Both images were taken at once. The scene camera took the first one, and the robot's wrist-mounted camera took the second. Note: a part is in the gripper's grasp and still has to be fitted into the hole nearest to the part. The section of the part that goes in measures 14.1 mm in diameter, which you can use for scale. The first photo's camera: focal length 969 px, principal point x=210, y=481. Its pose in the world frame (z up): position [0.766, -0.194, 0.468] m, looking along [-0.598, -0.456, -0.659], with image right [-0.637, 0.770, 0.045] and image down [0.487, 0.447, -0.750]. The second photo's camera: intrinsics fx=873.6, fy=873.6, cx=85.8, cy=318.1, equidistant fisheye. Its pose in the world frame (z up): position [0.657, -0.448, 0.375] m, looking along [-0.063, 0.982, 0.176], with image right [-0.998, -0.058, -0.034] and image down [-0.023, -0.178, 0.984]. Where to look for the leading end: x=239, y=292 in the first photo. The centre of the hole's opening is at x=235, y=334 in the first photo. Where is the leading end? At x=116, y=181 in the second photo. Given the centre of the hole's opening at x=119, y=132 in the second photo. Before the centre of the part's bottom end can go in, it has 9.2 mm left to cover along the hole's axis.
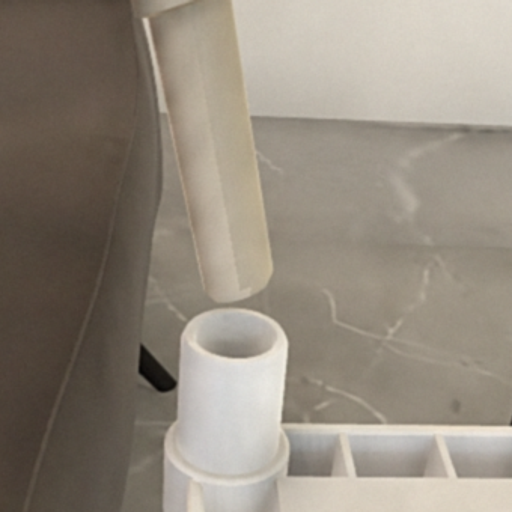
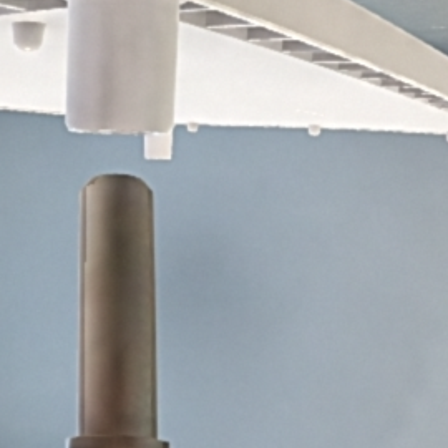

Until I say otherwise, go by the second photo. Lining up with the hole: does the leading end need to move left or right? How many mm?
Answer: 0 mm
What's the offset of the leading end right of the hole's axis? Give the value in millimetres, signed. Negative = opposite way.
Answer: 0
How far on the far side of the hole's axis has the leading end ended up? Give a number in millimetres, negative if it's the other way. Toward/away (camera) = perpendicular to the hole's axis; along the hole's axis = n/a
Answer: 0
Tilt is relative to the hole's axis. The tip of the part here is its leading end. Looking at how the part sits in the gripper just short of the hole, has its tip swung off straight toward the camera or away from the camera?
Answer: Its tip has swung 18.6° away from the camera.
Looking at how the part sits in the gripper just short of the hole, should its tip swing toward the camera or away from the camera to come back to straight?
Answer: Its tip should swing 18.6° toward the camera.
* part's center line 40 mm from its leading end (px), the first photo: x=189, y=57
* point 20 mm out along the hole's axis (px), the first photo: x=242, y=236
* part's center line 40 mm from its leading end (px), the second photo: x=110, y=396
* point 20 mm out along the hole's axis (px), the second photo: x=115, y=238
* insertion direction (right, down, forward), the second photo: [0.03, -0.98, -0.18]
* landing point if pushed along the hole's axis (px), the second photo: x=118, y=132
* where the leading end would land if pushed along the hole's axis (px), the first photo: x=236, y=335
